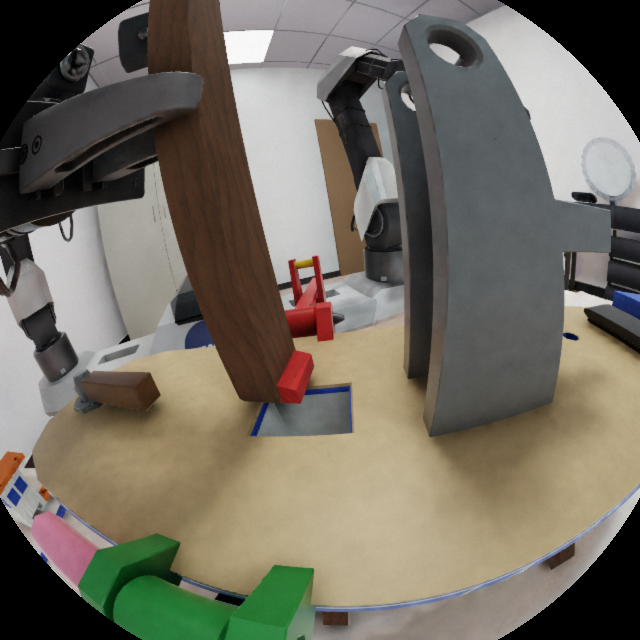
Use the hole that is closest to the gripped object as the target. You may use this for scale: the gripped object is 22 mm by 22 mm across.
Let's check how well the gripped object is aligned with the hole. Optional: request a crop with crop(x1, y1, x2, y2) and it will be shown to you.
crop(120, 140, 450, 470)
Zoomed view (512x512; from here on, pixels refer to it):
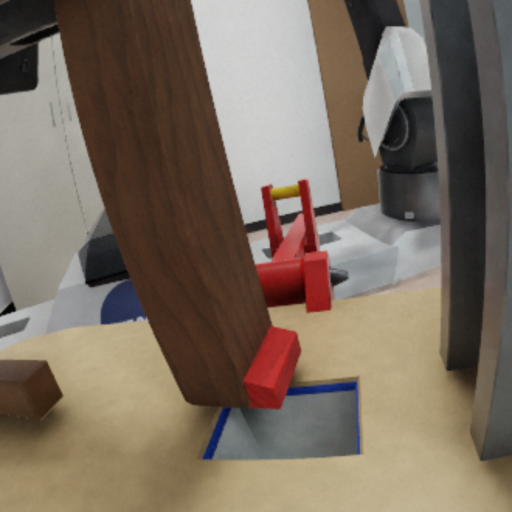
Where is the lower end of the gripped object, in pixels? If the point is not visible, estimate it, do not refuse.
(248, 378)
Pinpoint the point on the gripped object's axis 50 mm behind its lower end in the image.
(178, 163)
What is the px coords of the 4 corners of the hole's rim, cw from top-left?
(227, 387), (358, 377), (361, 453), (197, 458)
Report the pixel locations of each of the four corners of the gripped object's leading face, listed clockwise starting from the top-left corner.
(223, 351), (302, 349), (280, 412), (189, 407)
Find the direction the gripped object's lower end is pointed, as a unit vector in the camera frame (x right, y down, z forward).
[0.19, 0.88, 0.43]
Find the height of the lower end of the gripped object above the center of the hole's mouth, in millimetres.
3.1 mm
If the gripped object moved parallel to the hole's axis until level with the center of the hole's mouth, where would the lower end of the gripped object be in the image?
(251, 388)
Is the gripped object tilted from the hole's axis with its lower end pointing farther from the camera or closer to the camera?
Farther
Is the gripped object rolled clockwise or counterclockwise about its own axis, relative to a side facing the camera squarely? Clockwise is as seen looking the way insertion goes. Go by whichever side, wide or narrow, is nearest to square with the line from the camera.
Clockwise
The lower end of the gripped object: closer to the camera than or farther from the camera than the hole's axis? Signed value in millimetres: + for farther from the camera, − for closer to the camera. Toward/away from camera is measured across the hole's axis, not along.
13.4
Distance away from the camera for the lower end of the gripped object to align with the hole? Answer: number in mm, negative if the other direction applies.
-13.4
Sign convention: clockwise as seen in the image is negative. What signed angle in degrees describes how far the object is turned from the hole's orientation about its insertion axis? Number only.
-8
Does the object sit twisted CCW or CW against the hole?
It sits twisted 8° CW.
